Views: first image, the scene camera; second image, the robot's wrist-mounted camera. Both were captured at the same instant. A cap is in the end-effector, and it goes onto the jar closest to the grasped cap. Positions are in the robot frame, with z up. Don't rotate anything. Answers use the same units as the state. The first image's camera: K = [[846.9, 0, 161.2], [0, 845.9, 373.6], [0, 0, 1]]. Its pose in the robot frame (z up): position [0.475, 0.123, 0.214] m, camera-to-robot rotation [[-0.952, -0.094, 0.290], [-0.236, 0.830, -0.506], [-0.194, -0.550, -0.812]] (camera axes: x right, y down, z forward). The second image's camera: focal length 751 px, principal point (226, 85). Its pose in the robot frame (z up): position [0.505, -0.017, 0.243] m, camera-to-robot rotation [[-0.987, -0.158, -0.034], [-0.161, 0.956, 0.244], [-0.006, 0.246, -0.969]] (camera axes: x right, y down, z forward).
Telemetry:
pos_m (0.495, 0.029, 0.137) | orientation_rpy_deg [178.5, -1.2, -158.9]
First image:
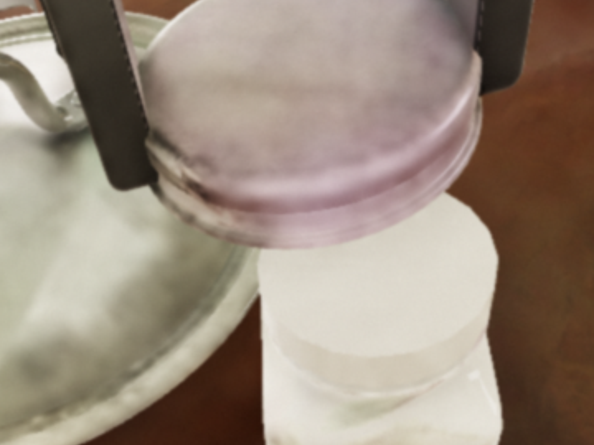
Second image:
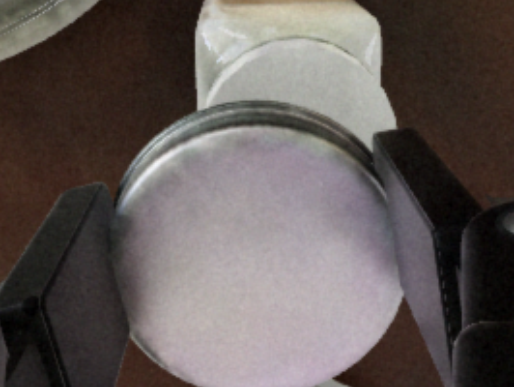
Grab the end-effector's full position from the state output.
(0.495, 0.029, 0.137)

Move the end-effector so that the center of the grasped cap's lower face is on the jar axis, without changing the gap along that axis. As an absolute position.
(0.486, 0.024, 0.137)

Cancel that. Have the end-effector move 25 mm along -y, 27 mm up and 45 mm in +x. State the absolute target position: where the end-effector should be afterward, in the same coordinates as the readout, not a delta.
(0.540, 0.004, 0.164)
